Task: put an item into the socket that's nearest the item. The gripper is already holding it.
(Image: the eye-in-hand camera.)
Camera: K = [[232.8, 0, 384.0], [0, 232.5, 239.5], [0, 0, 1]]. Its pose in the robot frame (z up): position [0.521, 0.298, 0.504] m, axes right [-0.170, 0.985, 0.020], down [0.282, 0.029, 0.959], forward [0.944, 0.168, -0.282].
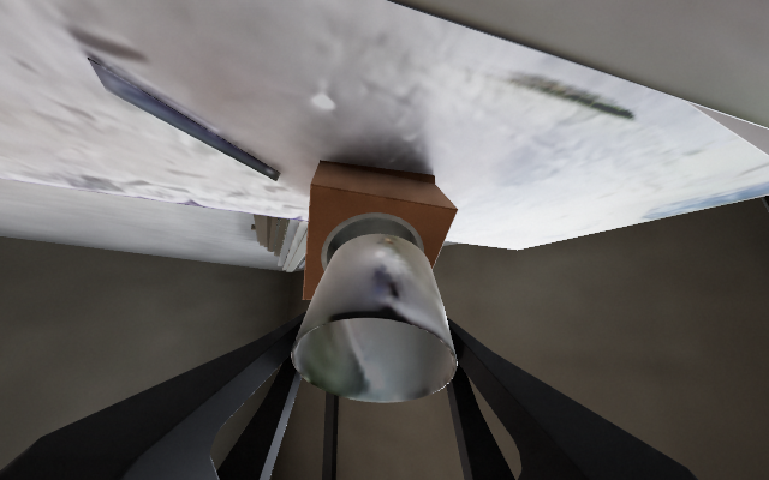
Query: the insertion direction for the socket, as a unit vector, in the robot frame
[0.66, 0.00, -0.75]

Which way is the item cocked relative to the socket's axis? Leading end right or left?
Right

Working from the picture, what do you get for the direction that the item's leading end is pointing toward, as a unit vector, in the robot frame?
[0.60, 0.15, -0.78]

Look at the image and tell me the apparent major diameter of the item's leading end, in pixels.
101 px

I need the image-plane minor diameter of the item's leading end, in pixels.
74 px

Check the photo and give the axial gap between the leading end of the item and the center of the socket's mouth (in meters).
0.033 m

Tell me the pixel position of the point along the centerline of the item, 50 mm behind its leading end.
(375, 361)

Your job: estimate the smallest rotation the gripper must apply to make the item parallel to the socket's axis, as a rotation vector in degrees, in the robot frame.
[-7, -3, -6]

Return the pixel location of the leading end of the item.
(380, 274)

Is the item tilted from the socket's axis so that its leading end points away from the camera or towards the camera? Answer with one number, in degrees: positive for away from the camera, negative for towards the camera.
-1

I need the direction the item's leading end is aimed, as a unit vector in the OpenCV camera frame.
[0.03, -0.58, 0.82]

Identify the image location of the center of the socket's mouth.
(374, 259)

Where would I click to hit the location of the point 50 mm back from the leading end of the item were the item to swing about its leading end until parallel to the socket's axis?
(395, 358)

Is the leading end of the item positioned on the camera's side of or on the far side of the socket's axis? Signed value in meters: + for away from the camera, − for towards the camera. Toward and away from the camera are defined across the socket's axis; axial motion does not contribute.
-0.014

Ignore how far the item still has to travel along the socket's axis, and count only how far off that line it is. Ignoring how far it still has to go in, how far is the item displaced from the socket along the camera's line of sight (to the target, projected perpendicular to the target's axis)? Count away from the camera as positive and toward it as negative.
-14 mm

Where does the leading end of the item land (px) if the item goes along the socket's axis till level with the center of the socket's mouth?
(375, 243)

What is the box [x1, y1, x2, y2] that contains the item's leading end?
[330, 232, 431, 307]
